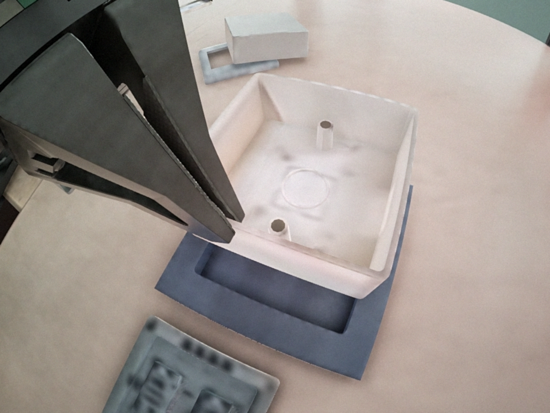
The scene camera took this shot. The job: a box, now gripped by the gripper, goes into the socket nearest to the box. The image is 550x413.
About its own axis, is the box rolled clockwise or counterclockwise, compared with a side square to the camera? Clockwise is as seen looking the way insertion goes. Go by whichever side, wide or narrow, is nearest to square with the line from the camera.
Clockwise

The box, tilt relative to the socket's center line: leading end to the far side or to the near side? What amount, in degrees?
0 degrees

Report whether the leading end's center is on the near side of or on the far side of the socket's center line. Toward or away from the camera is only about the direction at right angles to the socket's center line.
Far side

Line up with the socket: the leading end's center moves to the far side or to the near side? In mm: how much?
Near side, 8.9 mm

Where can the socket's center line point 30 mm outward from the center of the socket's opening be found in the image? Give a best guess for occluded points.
[295, 204]

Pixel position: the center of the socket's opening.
[296, 232]

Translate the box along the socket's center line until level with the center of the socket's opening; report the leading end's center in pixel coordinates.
[304, 219]

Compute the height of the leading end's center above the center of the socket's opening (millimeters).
29.1 mm

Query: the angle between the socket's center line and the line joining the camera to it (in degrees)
26 degrees

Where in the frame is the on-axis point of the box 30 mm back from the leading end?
[305, 148]

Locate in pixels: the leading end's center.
[305, 190]

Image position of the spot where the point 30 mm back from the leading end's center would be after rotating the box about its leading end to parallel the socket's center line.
[306, 147]
